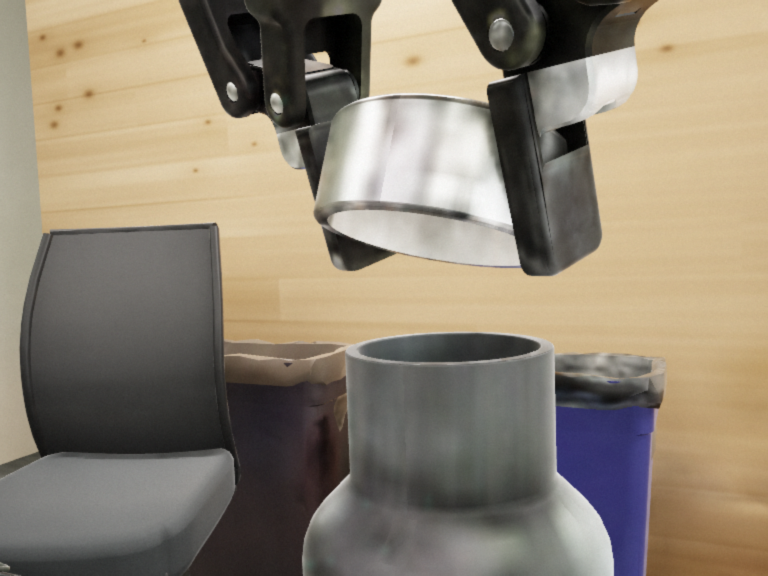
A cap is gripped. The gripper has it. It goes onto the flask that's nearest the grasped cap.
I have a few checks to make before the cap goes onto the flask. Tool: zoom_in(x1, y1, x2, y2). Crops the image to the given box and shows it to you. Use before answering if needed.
zoom_in(220, 70, 590, 440)
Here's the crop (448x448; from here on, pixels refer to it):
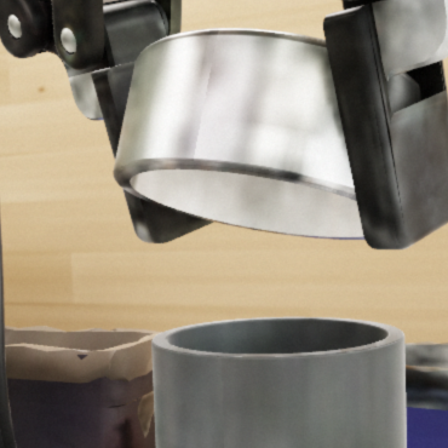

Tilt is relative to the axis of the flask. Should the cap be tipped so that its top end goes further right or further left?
left

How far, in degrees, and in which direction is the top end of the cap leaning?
11.8° to the right

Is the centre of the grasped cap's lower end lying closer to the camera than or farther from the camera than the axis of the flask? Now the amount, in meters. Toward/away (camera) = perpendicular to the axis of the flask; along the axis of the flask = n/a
closer, 0.003 m

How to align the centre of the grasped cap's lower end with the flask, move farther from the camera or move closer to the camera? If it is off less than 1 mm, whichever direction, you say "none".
farther

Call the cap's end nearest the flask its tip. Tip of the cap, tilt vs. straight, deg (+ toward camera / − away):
11.4°

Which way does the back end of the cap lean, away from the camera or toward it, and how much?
Away from the camera, 11.4 degrees.
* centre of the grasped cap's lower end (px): (259, 207)
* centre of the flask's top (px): (276, 333)
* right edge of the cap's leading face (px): (409, 231)
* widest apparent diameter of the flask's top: 253 px
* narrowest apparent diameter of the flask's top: 40 px
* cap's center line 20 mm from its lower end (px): (277, 105)
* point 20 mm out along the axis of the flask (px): (272, 230)
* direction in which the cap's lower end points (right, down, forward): [-0.18, 0.98, -0.11]
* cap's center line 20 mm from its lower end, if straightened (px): (255, 99)
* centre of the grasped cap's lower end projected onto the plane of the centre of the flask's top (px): (263, 336)
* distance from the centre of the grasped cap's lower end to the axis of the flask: 0.004 m
